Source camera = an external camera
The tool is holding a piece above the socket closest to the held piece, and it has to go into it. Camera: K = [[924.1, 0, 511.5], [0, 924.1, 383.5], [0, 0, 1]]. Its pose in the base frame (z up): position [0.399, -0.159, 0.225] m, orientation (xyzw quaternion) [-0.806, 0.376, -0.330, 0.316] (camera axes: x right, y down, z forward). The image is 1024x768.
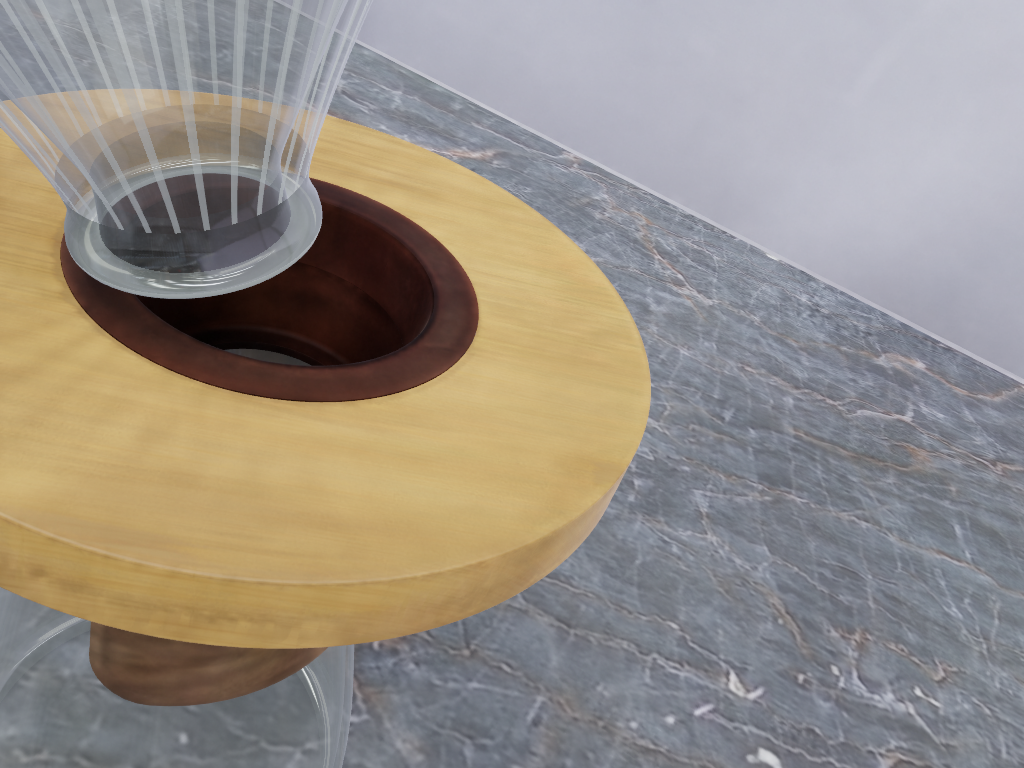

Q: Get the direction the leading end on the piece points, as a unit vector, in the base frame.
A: [0.22, -0.14, -0.97]

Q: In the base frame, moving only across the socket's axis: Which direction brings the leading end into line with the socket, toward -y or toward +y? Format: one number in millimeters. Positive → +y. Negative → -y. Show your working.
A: Move to the right ≈ 12.6 mm, along [0.64, -0.77, 0.00]
Move away from the viewer ≈ 6.9 mm, along [0.77, 0.64, 0.00]
y: 12.6 × -0.77 + 6.9 × 0.64 = -5.3 mm
Answer: -5.3

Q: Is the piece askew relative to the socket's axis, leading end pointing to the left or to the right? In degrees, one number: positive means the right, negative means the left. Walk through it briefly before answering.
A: Leading end at [199, 226]
20 mm back along its center line: [171, 90]
If it were straight, that would be at [214, 89]
The difference has a component of 42.2 px to the left
At about 8.64 px/mm, that's 42.2 / 8.64 = 4.9 mm
Its rear end leans asin(4.9 / 20) = 14° that way, so its leading end points to the right
Answer: 14

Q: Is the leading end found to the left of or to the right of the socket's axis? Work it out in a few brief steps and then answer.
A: Leading end at [199, 226], socket at [285, 266]
Gap along the axis ≈ 8.5 mm
Pushed straight in, it lands at [193, 276]
Its miss has a component of 89.3 px to the left
Scale that way ≈ 7.07 px/mm
Offset = 89.3 / 7.07 = 12.6 mm
Answer: Left

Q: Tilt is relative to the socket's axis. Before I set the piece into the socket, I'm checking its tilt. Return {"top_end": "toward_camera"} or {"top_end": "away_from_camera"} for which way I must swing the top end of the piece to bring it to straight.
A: {"top_end": "away_from_camera"}

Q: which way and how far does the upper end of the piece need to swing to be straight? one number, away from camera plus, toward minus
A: +5°

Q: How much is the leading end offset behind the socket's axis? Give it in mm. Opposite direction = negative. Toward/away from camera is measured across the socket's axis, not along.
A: -6.9

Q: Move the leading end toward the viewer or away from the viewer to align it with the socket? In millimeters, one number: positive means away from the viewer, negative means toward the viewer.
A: 6.9
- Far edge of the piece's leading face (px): [210, 161]
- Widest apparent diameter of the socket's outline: 317 px
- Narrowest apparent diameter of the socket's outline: 166 px
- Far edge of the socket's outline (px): [291, 193]
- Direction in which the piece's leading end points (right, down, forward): [-0.07, 0.72, 0.69]
